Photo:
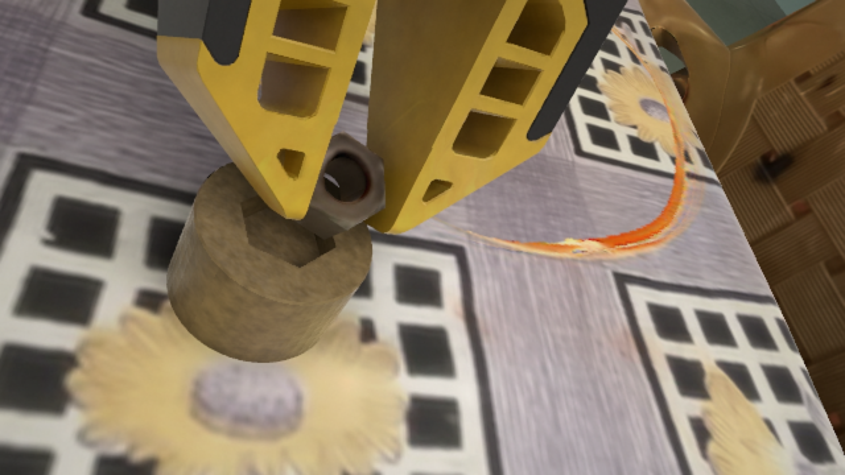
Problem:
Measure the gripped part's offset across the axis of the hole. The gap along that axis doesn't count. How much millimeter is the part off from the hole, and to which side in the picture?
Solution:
2.6 mm to the right
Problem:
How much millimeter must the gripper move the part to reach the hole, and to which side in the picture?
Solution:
2.6 mm to the left
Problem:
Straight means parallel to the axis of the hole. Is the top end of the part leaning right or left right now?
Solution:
Right
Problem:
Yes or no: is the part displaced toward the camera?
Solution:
No
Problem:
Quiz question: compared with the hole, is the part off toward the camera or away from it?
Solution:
Away from it
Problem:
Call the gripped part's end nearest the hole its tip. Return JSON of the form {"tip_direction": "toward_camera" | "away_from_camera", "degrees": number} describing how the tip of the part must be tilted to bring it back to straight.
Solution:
{"tip_direction": "toward_camera", "degrees": 23}
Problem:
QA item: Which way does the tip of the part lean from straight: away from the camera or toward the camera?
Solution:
The tip leans 23° away from the camera.
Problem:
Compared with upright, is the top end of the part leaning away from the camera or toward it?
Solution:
toward
